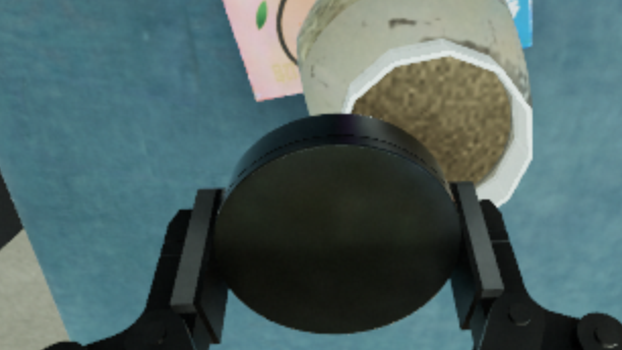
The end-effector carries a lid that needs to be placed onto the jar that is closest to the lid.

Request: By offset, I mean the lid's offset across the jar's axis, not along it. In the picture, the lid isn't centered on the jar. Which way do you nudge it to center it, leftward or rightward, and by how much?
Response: Rightward, 29.8 mm
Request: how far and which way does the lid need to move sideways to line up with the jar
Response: 29.8 mm right
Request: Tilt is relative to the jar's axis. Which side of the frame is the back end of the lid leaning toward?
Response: Right
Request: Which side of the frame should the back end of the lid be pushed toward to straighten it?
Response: Left
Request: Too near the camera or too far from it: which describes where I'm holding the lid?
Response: Too far from it.
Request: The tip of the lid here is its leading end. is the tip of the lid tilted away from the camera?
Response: no
